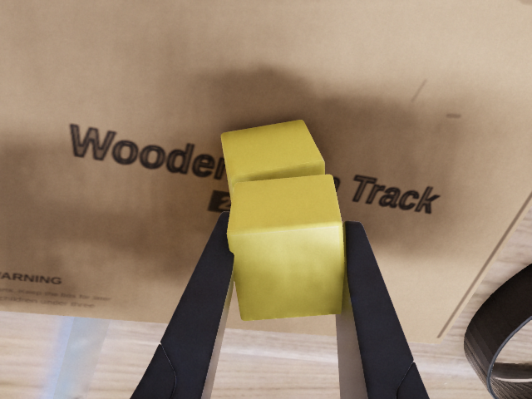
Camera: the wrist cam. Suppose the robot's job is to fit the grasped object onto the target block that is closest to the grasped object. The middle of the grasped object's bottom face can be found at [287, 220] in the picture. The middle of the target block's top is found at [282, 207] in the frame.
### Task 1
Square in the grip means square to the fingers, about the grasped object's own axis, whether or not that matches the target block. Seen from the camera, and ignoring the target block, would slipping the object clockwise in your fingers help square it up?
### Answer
Yes

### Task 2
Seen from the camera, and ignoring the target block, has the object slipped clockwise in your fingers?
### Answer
No

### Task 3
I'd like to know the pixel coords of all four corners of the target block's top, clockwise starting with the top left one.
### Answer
[230, 177], [326, 160], [328, 235], [241, 251]

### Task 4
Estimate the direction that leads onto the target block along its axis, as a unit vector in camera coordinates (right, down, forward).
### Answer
[-0.18, -0.57, 0.80]

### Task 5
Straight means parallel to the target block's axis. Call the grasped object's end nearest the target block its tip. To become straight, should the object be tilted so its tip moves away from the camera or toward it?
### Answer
It should be tilted so its tip moves toward the camera.

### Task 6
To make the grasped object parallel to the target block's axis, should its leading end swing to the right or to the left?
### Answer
left

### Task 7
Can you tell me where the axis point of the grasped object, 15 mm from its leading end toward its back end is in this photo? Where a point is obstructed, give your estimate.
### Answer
[288, 250]

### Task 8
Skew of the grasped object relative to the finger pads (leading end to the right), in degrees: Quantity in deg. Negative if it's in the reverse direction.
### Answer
0

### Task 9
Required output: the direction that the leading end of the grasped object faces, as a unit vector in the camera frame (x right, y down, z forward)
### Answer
[0.02, -0.46, 0.89]

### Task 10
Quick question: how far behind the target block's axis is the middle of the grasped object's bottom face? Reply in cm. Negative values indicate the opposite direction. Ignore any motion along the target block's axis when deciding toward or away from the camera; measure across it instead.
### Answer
-0.04

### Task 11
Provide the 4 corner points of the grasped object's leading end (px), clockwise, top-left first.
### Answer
[233, 181], [332, 172], [337, 256], [246, 263]

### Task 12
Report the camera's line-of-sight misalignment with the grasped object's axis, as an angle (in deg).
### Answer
30 degrees

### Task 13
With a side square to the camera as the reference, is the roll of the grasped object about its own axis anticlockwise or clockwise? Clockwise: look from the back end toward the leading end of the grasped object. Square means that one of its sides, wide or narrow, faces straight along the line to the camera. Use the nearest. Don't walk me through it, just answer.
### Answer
anticlockwise

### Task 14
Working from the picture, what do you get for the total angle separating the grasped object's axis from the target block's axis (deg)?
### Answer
14 degrees
